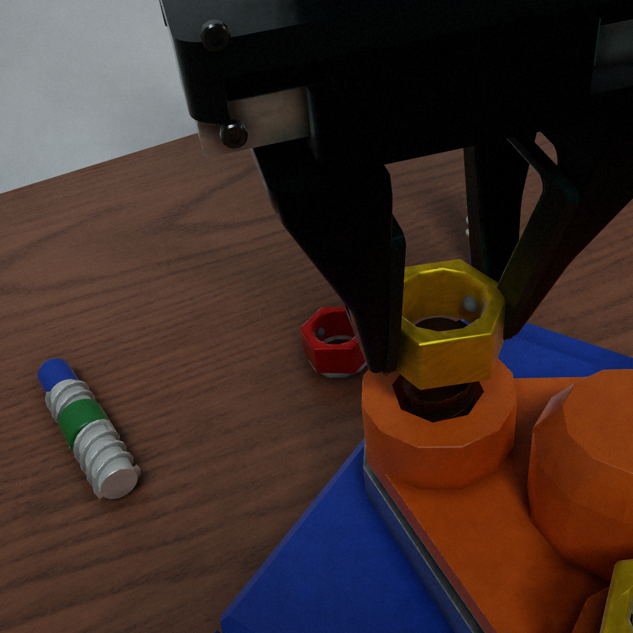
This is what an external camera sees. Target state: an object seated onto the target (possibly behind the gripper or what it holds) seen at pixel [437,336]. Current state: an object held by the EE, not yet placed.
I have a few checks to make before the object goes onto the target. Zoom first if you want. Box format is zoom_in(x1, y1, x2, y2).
zoom_in(300, 230, 500, 430)
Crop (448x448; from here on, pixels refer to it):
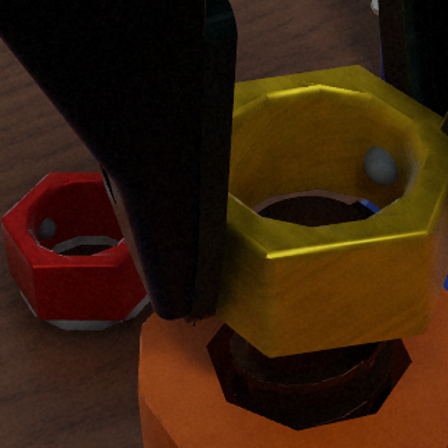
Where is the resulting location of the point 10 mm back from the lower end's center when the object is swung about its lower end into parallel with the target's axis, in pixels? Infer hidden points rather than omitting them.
[314, 193]
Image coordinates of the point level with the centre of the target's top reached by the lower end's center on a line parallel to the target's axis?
[315, 269]
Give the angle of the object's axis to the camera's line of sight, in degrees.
46
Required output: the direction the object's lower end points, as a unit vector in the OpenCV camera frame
[0.10, 0.75, 0.66]
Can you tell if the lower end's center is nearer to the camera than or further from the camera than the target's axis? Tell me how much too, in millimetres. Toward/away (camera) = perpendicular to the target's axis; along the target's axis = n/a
5.3 mm nearer
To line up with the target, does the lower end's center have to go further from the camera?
Yes
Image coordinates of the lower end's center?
[315, 258]
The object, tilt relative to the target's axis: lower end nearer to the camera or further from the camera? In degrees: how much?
1 deg further
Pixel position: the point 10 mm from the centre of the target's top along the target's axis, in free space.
[307, 174]
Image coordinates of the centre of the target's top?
[308, 238]
